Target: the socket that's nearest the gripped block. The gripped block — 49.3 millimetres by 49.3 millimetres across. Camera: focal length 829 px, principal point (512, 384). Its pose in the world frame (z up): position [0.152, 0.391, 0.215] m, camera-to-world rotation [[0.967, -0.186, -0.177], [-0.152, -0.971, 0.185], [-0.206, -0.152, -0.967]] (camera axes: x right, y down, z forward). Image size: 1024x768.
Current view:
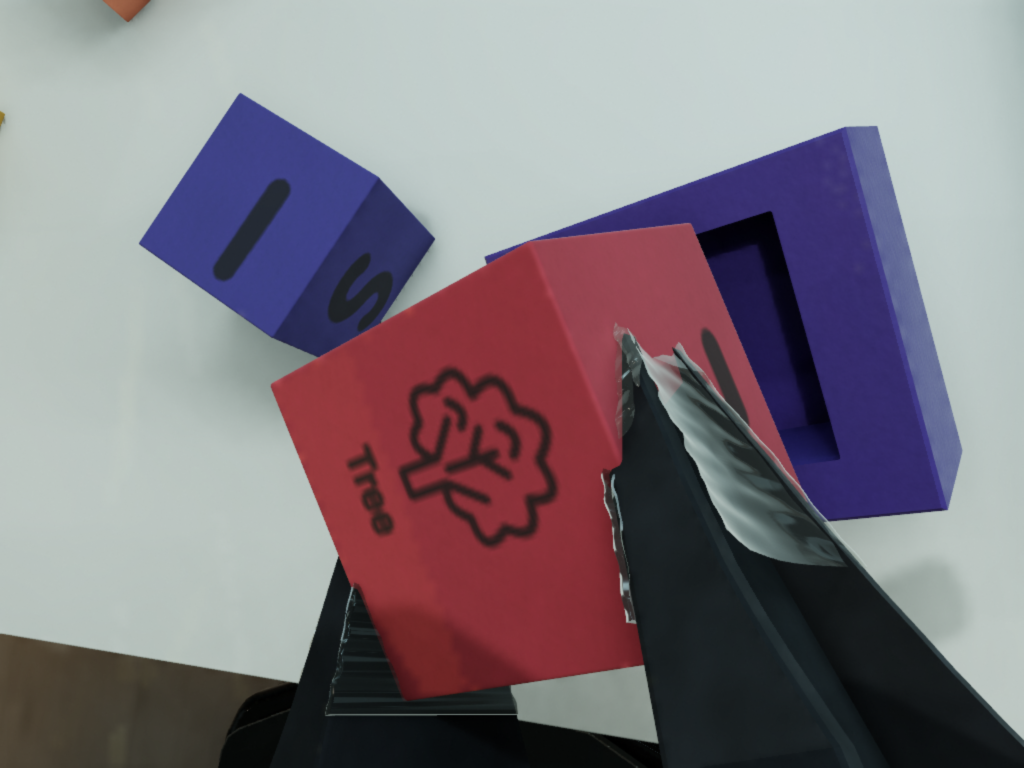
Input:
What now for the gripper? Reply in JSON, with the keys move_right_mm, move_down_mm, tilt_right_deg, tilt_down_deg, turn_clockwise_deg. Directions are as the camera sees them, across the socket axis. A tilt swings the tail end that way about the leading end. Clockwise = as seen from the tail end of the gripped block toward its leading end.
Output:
{"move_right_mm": -0.6, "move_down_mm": -0.5, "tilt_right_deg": 1, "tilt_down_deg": 3, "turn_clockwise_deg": 8}
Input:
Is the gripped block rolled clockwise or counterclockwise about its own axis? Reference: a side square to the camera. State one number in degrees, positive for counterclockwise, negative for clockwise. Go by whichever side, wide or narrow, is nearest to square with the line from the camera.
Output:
-7.0
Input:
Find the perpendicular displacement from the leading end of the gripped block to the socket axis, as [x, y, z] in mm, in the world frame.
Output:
[-0.4, 0.6, 0.0]
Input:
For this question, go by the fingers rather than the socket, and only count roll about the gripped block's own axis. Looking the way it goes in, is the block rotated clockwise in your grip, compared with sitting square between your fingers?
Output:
Yes
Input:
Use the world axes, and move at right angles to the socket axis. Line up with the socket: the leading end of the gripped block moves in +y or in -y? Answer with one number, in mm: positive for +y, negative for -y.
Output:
+0.6
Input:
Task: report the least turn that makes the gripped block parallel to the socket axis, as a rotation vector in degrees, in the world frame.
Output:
[3, 0, 1]
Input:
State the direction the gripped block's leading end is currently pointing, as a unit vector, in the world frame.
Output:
[0.41, 0.26, -0.87]
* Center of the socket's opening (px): (686, 363)
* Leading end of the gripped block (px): (622, 412)
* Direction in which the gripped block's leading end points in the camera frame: [0.54, -0.20, 0.82]
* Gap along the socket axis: 33.9 mm
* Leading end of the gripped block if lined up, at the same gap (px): (619, 409)
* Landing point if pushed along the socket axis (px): (689, 366)
